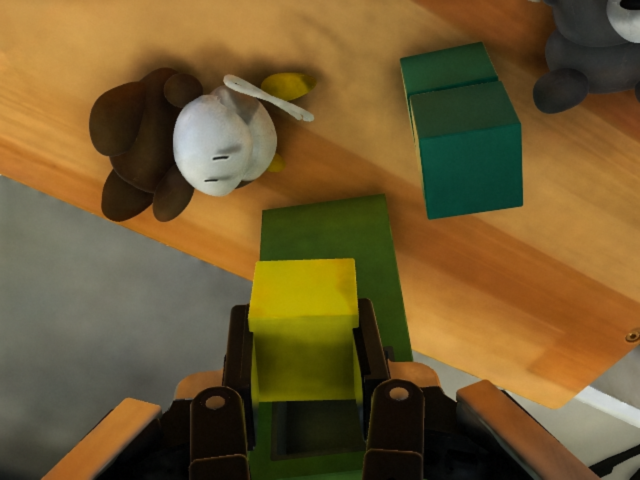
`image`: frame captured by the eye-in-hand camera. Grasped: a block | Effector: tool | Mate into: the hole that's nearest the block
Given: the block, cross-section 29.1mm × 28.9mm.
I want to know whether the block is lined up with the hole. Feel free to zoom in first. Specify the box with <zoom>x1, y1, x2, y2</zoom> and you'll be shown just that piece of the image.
<zoom>150, 160, 470, 480</zoom>
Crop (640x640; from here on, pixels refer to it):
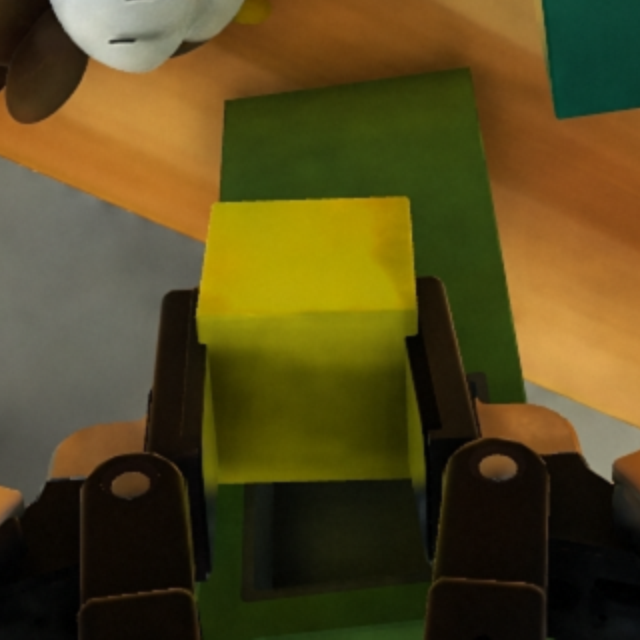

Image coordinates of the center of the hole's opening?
(370, 479)

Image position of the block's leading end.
(317, 416)

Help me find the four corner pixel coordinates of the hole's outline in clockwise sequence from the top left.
(256, 407), (475, 380), (500, 563), (252, 591)

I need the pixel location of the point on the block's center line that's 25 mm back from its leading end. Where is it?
(309, 277)

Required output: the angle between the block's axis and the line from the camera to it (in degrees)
50.5 degrees

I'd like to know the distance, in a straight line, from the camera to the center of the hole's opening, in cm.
22.2 cm

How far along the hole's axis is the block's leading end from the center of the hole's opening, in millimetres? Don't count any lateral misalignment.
5.0 mm

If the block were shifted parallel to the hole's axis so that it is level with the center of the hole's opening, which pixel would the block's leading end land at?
(322, 438)

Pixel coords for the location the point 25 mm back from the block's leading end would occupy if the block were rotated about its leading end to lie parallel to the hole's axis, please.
(289, 294)

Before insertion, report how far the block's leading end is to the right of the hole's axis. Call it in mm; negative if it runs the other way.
-5.6

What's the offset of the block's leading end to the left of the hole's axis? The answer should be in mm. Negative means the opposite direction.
+5.6

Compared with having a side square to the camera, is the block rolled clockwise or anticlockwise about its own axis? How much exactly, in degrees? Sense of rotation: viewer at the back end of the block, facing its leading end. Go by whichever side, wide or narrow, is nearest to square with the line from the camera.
clockwise, 3.0 degrees

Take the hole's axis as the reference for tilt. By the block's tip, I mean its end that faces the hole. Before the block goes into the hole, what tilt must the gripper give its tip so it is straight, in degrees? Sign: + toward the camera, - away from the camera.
-7.2°

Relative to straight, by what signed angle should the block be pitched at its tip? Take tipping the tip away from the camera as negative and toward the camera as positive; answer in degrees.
-7.2°

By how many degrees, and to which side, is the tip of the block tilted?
7.5° to the left

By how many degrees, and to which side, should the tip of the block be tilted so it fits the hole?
7.5° to the right

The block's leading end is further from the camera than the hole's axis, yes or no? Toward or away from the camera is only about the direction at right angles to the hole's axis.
yes

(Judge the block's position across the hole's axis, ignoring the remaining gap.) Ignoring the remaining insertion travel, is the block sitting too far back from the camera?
Yes.

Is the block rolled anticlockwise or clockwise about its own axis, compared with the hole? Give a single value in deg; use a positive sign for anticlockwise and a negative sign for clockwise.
-0.9
